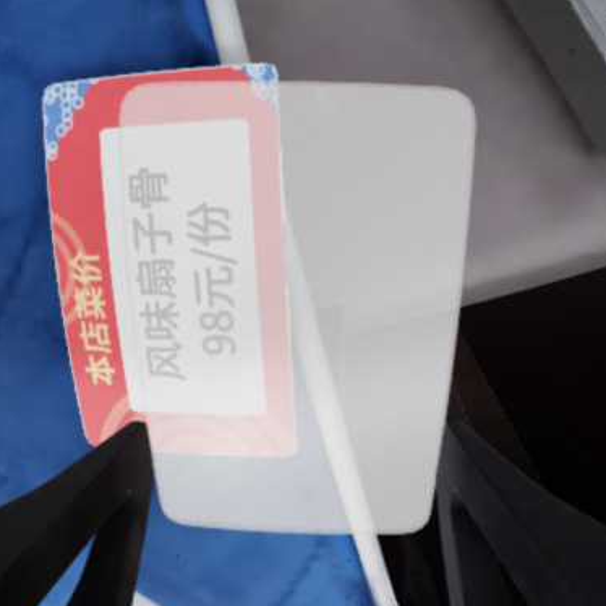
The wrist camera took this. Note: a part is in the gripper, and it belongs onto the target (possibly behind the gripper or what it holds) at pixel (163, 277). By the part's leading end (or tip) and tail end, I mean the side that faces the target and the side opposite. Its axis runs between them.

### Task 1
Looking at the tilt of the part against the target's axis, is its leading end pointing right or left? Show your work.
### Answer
Leading end at (292, 346)
10 mm back along its center line: (288, 373)
If it were straight, that would be at (287, 368)
The difference has a component of 1.6 px right
At about 5.92 px/mm, that's 1.6 / 5.92 = 0.3 mm
Its tail end leans asin(0.3 / 10) = 2° that way, so its leading end points left
Answer: Left
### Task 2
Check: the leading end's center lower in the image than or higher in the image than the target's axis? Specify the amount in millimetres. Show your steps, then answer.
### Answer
Leading end at (292, 346), target at (163, 277)
Gap along the axis ≈ 17.6 mm
Pushed straight on, it lands at (300, 317)
Its miss has a component of 36.7 px toward the bottom of the picture
Scale that way ≈ 4.46 px/mm
Offset = 36.7 / 4.46 = 8.2 mm
Answer: Lower, 8.2 mm
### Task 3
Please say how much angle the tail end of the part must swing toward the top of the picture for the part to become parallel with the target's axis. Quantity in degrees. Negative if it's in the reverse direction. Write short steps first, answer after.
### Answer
Leading end at (292, 346)
10 mm back along its center line: (288, 373)
If it were straight, that would be at (287, 368)
The difference has a component of 5.6 px toward the bottom of the picture
At about 5.4 px/mm, that's 5.6 / 5.4 = 1.0 mm
Its tail end leans asin(1.0 / 10) = 6° that way, so its leading end points toward the top of the picture
Answer: 6
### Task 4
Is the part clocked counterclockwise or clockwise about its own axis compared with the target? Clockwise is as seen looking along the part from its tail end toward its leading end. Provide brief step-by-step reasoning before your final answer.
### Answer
Across its leading end, its midline runs from (136, 338) to (453, 349)
Matched to the target, that would run from (138, 347) to (454, 340)
So it's rolled about 4° clockwise
Answer: Clockwise
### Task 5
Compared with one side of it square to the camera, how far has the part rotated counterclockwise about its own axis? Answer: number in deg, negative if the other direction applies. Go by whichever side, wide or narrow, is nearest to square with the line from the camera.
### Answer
7
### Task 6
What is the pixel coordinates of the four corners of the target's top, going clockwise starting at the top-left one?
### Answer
(40, 83), (279, 59), (299, 458), (86, 447)
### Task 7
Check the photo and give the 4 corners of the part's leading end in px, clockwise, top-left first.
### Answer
(120, 83), (475, 89), (426, 528), (165, 518)
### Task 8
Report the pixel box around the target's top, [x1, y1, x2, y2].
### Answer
[40, 59, 299, 458]
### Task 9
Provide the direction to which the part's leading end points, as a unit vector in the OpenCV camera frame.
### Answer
[0.00, -0.26, 0.96]
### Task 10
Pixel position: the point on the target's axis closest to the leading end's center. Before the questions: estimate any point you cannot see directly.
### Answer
(135, 300)
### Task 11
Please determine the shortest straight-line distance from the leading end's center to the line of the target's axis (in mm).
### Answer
31.0 mm
